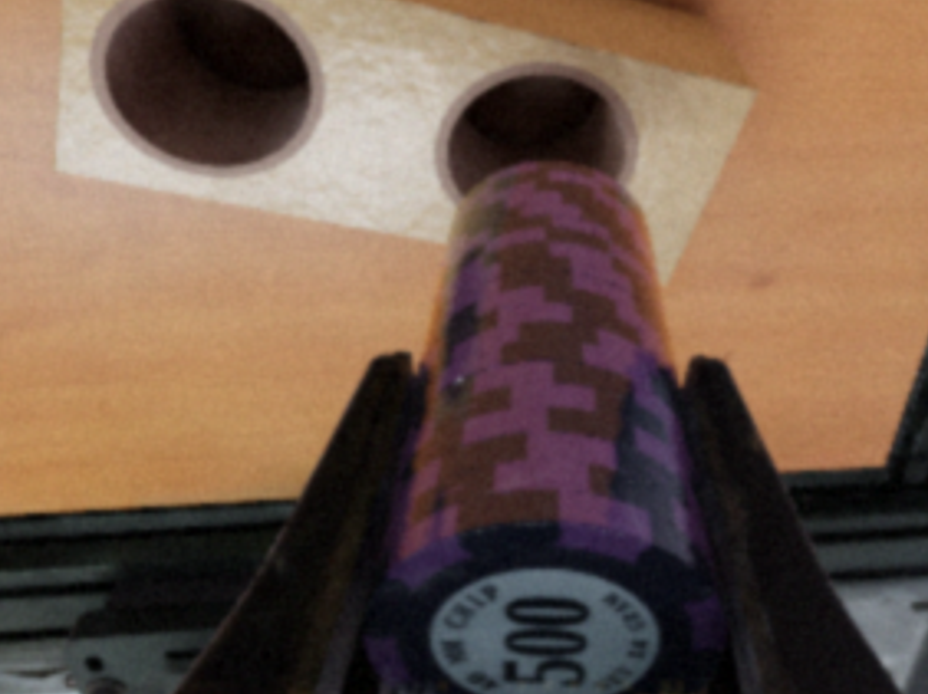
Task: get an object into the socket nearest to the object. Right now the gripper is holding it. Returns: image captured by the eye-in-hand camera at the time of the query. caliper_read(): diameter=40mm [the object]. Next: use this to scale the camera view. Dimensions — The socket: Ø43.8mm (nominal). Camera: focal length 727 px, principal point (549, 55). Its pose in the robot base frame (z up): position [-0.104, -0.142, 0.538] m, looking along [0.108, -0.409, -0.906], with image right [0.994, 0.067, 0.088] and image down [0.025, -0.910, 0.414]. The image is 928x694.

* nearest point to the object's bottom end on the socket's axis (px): (551, 254)
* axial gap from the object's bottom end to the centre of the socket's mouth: 36.9 mm
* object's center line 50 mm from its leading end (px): (546, 483)
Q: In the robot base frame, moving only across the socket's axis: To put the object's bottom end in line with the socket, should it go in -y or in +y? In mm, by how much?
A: -y, 1.8 mm
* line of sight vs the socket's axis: 33°
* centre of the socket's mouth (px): (537, 155)
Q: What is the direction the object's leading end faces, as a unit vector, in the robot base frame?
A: [0.10, -0.02, -1.00]
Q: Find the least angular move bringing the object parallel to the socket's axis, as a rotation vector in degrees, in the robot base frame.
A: [1, 6, 0]
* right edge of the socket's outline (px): (626, 142)
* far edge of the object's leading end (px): (559, 325)
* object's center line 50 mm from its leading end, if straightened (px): (581, 489)
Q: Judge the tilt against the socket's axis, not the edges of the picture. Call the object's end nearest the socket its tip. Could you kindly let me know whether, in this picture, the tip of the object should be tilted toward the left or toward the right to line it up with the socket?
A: The tip should be tilted toward the left.
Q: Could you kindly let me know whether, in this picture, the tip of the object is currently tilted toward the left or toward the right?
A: The tip is tilted toward the right.
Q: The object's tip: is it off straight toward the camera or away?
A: Away, by 2°.
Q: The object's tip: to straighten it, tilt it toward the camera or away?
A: Toward, by 2°.
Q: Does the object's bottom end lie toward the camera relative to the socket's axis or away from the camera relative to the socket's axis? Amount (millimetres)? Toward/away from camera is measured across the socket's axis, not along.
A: toward, 1.9 mm
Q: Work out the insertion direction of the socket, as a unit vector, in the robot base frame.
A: [0.00, 0.00, -1.00]
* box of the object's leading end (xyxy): [448, 160, 650, 325]
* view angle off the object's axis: 38°
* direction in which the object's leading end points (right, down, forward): [0.01, -0.39, 0.92]
